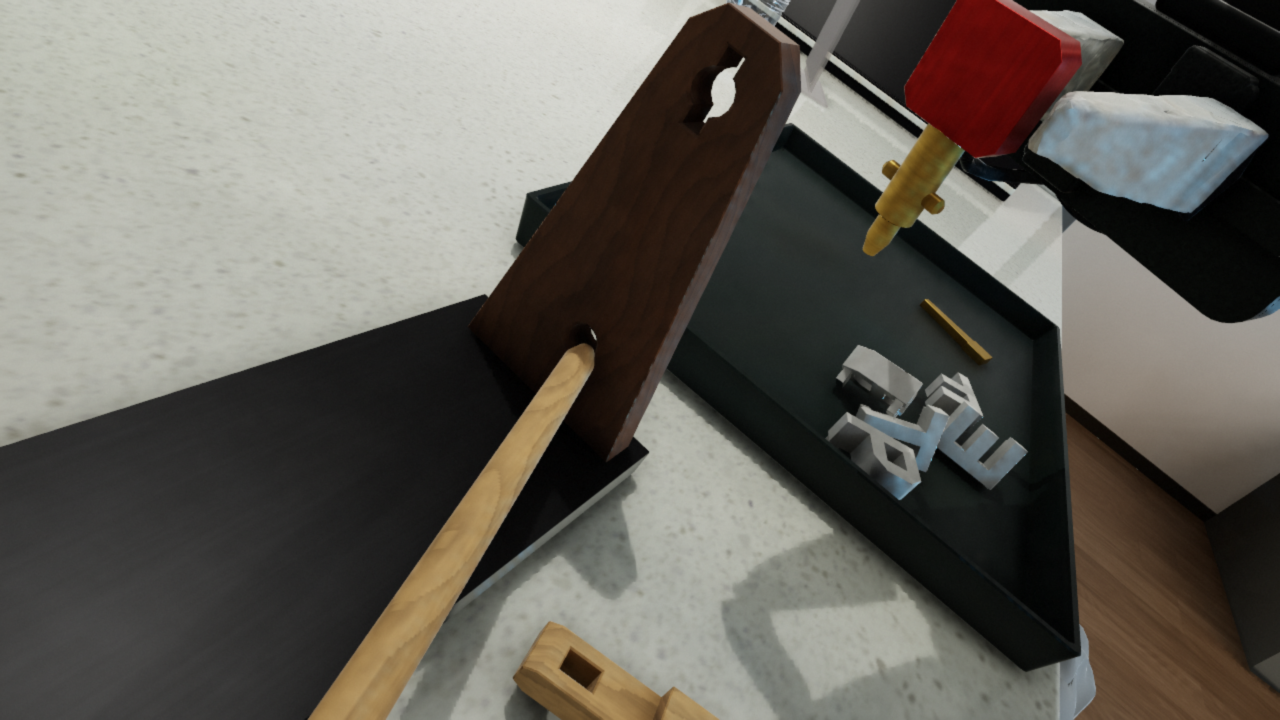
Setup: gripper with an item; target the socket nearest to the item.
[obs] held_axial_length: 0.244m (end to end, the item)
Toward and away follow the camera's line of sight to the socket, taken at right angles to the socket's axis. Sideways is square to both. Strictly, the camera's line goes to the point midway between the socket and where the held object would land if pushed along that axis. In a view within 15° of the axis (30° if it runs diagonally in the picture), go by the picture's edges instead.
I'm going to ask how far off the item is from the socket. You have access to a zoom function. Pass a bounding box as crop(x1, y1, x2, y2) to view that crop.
crop(470, 270, 630, 430)
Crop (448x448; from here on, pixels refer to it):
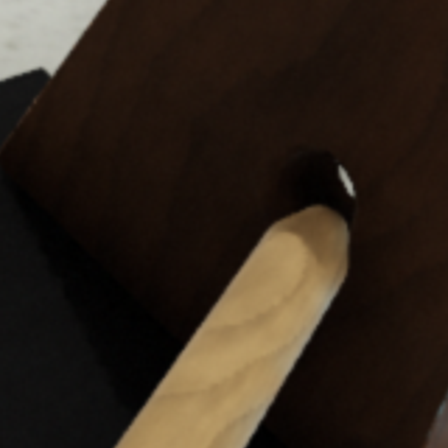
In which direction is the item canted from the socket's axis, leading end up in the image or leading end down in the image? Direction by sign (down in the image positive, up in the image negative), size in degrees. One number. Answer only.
-14
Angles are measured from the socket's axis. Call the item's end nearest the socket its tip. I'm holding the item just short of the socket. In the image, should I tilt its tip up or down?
Down
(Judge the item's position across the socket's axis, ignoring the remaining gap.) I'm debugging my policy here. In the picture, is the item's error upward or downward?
Downward
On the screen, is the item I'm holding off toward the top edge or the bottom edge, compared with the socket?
bottom
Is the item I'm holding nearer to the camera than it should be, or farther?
It's nearer than it should be.
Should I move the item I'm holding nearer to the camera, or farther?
I should move it farther.
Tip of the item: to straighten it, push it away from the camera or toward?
Toward
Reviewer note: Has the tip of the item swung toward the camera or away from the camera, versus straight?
The tip has swung 14° away from the camera.
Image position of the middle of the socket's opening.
(312, 197)
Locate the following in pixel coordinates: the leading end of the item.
(321, 231)
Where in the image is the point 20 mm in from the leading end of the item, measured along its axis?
(259, 327)
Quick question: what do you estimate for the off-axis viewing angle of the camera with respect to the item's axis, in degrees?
28
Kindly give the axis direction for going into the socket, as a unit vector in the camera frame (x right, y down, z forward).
[0.50, -0.28, 0.82]
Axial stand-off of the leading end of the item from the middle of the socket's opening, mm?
4 mm
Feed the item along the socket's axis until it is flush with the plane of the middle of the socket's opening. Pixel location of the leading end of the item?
(344, 219)
